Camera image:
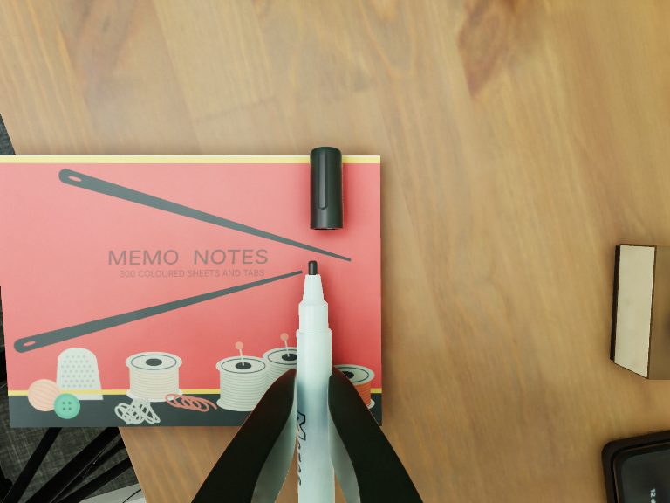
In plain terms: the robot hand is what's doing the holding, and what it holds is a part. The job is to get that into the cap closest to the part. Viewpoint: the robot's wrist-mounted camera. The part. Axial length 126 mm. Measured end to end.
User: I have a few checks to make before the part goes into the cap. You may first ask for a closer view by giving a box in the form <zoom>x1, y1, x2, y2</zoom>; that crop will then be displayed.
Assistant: <zoom>210, 190, 360, 340</zoom>
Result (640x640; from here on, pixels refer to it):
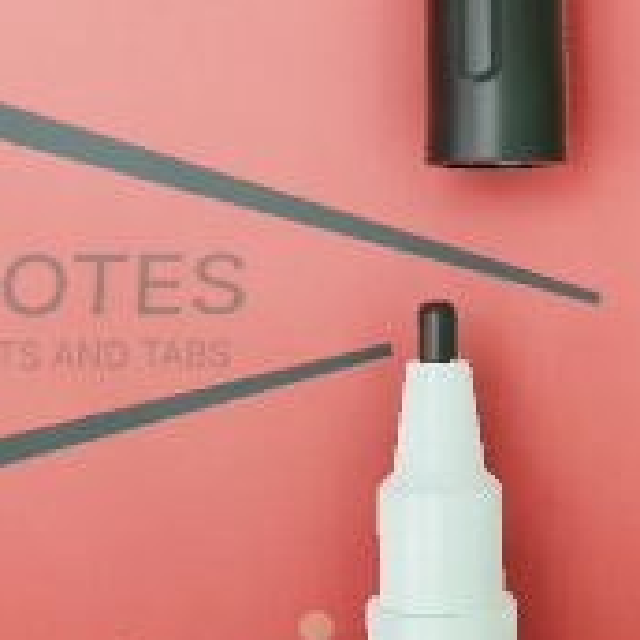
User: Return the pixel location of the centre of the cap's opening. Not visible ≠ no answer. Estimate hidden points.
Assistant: (497, 165)
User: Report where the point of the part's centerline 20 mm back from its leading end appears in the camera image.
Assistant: (440, 506)
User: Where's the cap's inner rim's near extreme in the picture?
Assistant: (498, 162)
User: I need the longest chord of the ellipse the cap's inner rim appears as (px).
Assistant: 116
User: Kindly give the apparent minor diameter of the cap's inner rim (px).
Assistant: 6
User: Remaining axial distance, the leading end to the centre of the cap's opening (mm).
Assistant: 14 mm
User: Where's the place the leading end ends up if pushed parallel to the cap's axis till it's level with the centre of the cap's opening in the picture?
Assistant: (435, 161)
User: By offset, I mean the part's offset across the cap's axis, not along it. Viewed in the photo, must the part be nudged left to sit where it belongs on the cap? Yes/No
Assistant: No
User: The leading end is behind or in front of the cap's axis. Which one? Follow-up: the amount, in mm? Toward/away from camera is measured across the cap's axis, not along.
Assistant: Can't tell exactly from this view: probably between 13 mm in front and 15 mm behind. A closer look or another angle would help.
